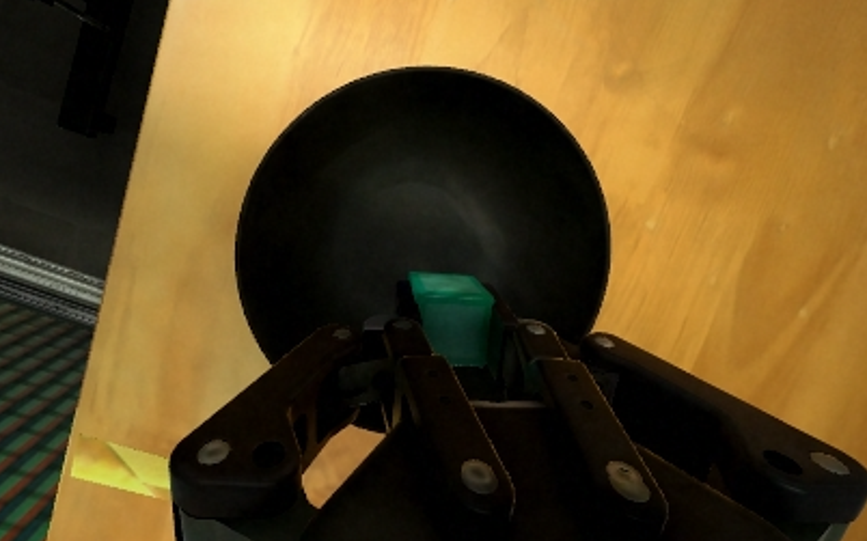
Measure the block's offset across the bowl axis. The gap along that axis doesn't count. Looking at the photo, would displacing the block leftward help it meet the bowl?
Yes
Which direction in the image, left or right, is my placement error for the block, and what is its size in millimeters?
Right, 3 mm
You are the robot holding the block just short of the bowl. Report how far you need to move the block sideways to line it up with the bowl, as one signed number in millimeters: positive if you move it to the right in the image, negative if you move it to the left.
-3 mm
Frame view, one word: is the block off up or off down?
down
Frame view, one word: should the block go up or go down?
up
